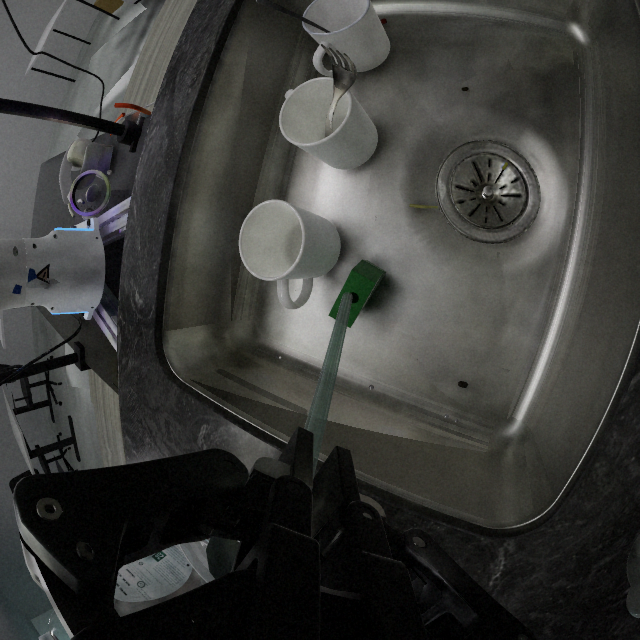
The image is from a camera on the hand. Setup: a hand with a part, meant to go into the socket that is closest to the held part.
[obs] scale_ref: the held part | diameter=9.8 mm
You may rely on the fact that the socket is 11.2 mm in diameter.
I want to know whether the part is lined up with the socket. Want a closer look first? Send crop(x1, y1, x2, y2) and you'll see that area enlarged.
crop(310, 240, 410, 340)
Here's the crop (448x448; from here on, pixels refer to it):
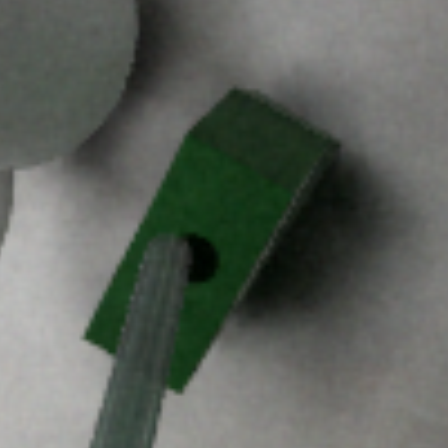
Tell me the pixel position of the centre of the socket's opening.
[193, 259]
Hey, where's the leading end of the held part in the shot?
[168, 255]
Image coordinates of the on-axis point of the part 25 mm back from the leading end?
[156, 303]
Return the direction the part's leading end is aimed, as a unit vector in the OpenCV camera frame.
[0.17, -0.44, 0.88]
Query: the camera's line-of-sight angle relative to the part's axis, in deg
22
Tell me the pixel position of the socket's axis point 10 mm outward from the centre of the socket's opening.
[180, 275]
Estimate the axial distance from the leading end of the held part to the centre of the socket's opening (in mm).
4
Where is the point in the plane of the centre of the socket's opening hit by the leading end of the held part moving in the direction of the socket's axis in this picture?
[173, 248]
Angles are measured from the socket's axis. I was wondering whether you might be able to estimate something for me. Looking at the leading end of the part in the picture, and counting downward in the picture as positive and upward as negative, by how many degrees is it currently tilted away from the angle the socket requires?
-2°
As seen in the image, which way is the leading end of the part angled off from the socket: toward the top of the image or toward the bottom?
top
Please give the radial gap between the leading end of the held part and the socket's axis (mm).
5
